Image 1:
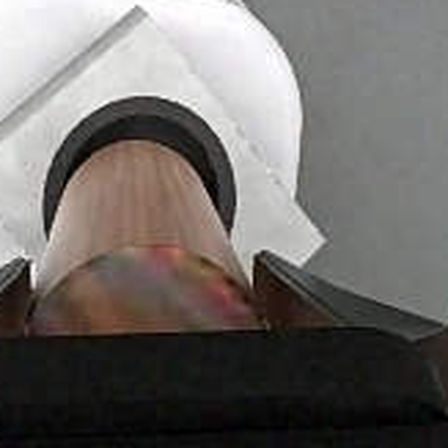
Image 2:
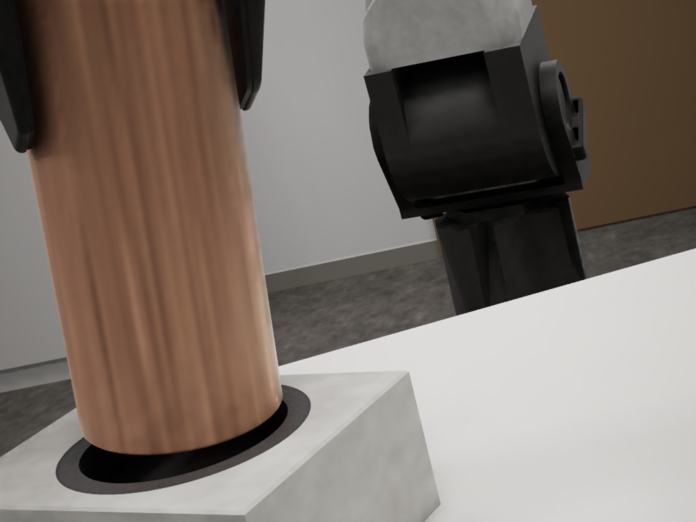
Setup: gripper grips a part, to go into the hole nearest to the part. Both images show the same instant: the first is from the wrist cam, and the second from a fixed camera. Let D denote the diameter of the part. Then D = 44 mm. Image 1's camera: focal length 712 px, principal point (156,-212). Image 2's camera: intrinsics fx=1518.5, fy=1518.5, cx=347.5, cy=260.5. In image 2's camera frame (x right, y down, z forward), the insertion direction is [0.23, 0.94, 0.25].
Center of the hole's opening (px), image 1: (141,200)
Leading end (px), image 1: (134,226)
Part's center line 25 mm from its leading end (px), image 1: (136,255)
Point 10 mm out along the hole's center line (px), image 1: (144,213)
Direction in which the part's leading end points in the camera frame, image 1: [-0.05, 0.29, 0.95]
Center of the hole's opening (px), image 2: (183,435)
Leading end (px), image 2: (182,410)
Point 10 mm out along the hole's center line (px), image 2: (171,392)
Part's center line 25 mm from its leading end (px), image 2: (163,303)
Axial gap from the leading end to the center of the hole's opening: 3.4 mm
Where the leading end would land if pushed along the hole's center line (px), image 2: (186,425)
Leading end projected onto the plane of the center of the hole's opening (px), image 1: (133,221)
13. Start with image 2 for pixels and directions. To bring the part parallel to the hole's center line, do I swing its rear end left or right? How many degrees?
5° left
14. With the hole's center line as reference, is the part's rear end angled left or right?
Right
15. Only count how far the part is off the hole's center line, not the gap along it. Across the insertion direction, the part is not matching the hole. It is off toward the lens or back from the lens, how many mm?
Back from the lens, 5.7 mm.
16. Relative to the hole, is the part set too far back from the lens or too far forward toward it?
Too far back from the lens, 5.7 mm.
